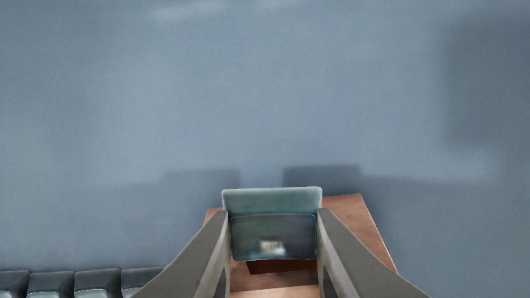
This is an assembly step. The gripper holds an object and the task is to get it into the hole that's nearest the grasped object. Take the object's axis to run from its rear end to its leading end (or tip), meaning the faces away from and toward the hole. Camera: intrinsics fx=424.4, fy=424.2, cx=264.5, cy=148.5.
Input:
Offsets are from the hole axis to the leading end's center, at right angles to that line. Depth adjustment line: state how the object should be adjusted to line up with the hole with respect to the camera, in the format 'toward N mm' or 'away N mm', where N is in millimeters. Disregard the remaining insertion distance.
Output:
away 3.1 mm
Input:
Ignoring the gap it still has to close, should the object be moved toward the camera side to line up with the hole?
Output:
No
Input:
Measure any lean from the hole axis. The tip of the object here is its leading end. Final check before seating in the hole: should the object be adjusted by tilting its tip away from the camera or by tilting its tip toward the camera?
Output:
It should be adjusted by tilting its tip 3° toward the camera.
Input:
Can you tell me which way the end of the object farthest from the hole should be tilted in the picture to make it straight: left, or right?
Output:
Left
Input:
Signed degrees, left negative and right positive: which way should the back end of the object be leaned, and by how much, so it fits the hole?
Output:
-5°
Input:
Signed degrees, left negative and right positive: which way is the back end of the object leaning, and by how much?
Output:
+5°
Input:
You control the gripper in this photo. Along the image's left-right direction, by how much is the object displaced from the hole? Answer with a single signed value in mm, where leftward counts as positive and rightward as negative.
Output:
+5.2 mm
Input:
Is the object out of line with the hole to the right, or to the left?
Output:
left
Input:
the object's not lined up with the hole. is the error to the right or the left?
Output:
to the left
